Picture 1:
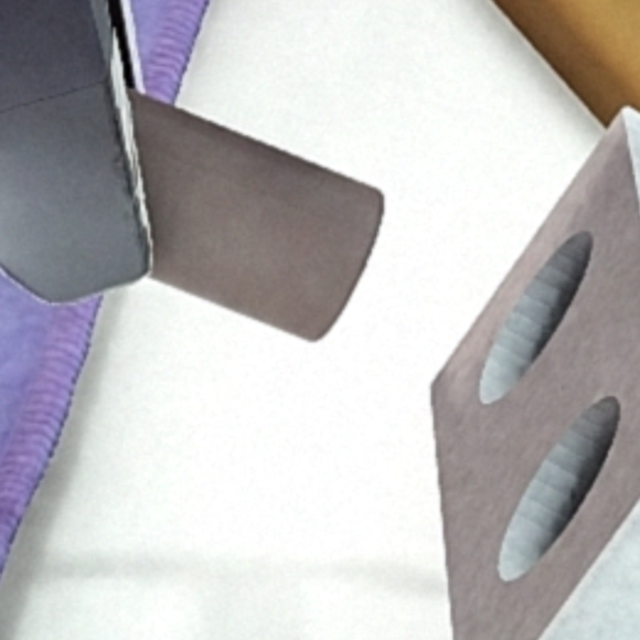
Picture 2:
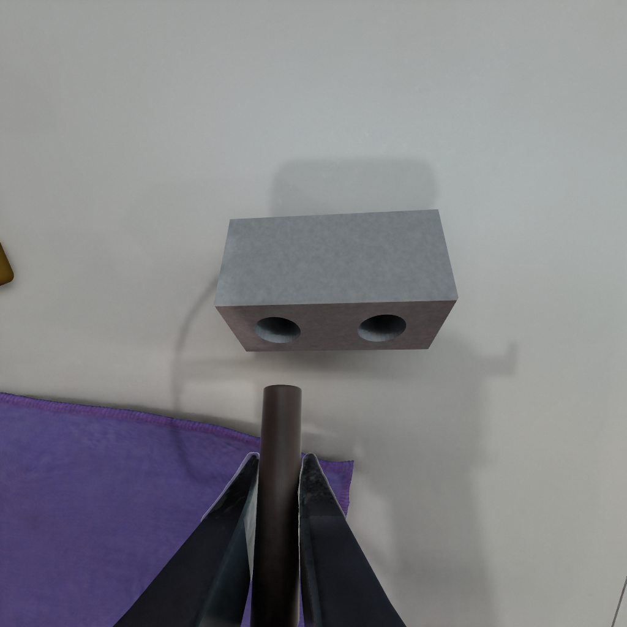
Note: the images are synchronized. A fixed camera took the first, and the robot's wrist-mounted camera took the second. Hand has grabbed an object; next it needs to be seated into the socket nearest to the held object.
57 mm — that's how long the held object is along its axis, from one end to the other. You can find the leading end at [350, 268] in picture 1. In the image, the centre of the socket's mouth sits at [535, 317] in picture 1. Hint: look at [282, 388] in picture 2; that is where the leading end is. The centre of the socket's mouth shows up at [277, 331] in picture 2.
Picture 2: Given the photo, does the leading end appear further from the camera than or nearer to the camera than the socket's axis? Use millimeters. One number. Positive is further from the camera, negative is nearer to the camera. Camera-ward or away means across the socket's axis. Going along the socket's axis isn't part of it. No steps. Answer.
3.2
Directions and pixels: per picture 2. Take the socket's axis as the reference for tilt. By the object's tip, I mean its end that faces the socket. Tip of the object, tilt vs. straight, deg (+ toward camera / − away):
7°
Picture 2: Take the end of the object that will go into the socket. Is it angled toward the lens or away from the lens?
Toward the lens
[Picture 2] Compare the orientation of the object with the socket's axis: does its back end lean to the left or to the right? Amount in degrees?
Right, 2 degrees
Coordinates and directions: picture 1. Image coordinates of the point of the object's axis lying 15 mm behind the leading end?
[202, 210]
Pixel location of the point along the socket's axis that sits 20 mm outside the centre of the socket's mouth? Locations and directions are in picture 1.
[354, 218]
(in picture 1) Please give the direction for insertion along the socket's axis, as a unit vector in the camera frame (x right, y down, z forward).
[0.84, 0.45, 0.29]
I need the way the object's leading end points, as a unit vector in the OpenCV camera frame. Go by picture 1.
[0.90, 0.35, 0.25]
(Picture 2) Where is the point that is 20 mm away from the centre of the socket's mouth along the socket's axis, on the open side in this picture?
[272, 391]
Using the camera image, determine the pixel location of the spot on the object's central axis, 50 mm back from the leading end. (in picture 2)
[276, 586]
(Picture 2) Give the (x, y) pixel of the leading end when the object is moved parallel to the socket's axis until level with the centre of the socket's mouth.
[286, 335]
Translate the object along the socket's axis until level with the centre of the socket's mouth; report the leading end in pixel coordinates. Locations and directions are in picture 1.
[515, 358]
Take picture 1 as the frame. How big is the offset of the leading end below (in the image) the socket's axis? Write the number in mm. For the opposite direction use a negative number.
4.3
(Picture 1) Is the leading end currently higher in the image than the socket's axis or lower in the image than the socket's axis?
Lower
